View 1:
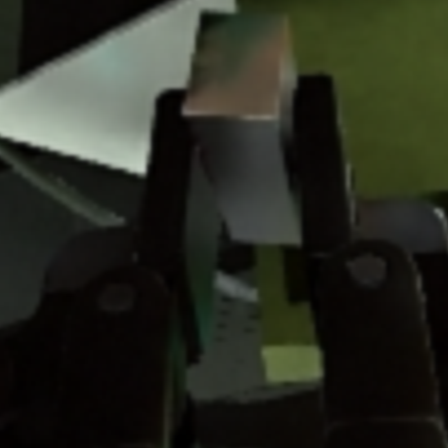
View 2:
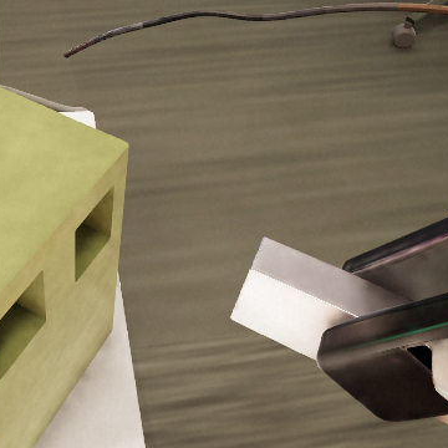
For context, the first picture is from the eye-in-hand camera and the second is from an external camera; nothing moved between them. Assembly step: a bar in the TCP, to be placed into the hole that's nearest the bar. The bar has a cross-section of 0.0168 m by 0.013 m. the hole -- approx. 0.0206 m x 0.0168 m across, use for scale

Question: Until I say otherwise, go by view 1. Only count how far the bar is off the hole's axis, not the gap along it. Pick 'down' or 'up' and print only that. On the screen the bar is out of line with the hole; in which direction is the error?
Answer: up

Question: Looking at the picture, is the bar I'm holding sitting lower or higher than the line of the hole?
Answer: higher

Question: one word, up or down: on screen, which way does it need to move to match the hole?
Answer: down

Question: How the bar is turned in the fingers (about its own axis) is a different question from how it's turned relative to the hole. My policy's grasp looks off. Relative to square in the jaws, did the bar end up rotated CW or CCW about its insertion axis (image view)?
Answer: CW

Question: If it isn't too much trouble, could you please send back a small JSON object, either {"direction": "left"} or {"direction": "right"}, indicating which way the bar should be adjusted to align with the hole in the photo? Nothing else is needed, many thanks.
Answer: {"direction": "right"}

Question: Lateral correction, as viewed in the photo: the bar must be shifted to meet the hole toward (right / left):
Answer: Right

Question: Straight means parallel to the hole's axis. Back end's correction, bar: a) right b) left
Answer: a

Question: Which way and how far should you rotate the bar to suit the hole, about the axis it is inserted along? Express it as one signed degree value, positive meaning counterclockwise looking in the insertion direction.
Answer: +11.3°

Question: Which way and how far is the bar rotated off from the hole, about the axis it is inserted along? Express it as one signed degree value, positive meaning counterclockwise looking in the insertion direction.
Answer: -11.3°

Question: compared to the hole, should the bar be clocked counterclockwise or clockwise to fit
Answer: counterclockwise
